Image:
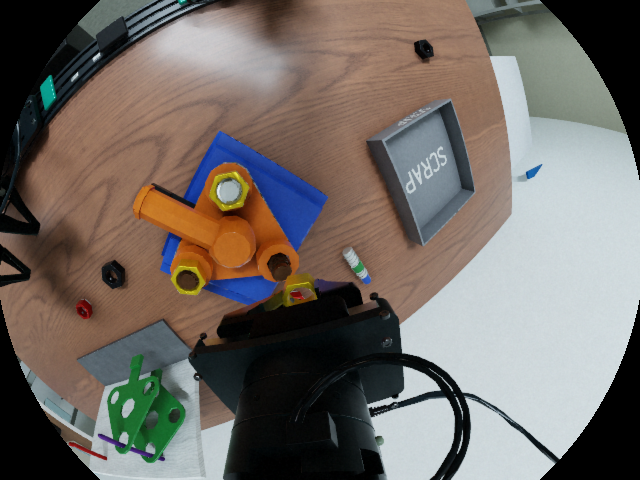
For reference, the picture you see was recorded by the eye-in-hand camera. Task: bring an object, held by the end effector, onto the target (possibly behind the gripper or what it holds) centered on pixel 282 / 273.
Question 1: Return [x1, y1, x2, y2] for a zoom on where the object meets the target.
[240, 230, 340, 330]
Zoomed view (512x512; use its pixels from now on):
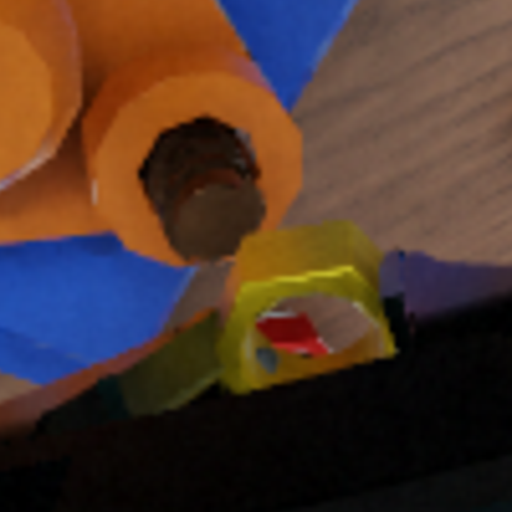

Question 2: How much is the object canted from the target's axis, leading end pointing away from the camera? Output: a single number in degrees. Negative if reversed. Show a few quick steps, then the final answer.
Leading end at x=313, y=301
10 mm back along its center line: x=314, y=334
If it were straight, that would be at x=331, y=333
The difference has a component of 5.7 px nearer to the camera
At about 4.86 px/mm, that's 5.7 / 4.86 = 1.2 mm
Its rear end leans asin(1.2 / 10) = 7° that way, so its leading end points further from the camera
Answer: 7

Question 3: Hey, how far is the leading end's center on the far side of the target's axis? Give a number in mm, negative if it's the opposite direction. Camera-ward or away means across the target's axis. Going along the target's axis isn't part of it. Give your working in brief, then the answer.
Leading end at x=313, y=301, target at x=218, y=224
Gap along the axis ≈ 26.5 mm
Pushed straight on, it lands at x=271, y=227
Its miss has a component of 26.7 px further from the camera
Scale that way ≈ 4.58 px/mm
Offset = 26.7 / 4.58 = 5.8 mm
Answer: 5.8
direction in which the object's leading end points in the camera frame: [-0.09, -0.34, 0.94]
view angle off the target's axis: 31°
